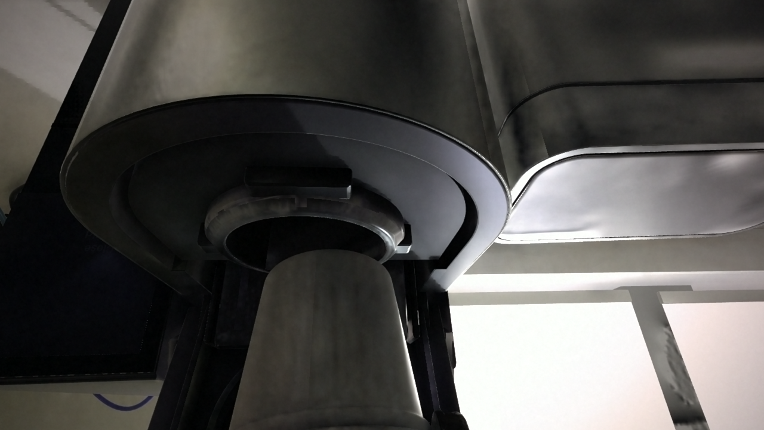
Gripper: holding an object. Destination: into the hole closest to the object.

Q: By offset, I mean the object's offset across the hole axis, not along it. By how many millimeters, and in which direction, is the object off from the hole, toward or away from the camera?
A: 3.5 mm away from the camera
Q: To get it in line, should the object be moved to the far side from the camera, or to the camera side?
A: To the camera side, 3.5 mm.
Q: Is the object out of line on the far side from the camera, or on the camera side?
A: On the far side from the camera, 3.5 mm.
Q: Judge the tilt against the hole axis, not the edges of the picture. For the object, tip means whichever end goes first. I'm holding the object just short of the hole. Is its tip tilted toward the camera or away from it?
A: Away from the camera.
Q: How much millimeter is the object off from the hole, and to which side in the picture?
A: 6.6 mm to the right
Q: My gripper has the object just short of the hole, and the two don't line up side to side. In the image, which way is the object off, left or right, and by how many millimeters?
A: Right, 6.6 mm
